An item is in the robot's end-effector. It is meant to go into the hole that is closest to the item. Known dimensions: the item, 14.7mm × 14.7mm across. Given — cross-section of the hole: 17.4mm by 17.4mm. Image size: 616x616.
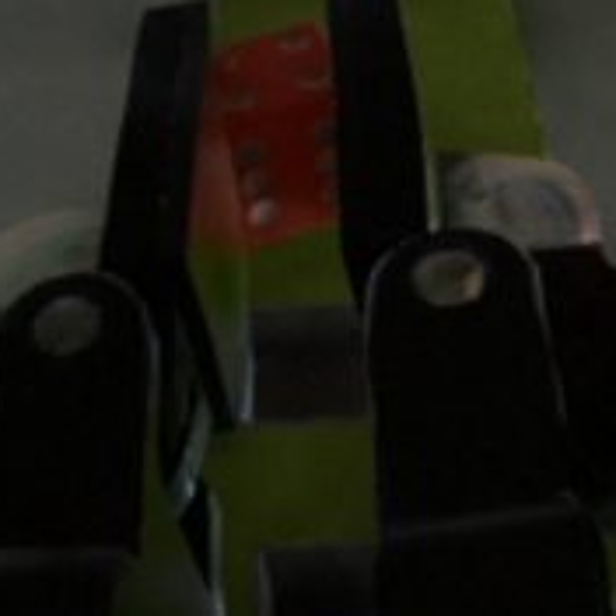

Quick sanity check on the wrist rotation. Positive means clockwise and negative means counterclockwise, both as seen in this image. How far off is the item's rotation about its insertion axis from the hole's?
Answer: -16°
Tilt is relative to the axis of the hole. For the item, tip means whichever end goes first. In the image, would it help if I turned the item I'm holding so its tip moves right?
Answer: No
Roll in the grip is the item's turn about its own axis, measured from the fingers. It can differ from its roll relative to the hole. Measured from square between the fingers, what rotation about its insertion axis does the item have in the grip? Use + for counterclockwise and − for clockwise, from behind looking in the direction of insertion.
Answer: 15°
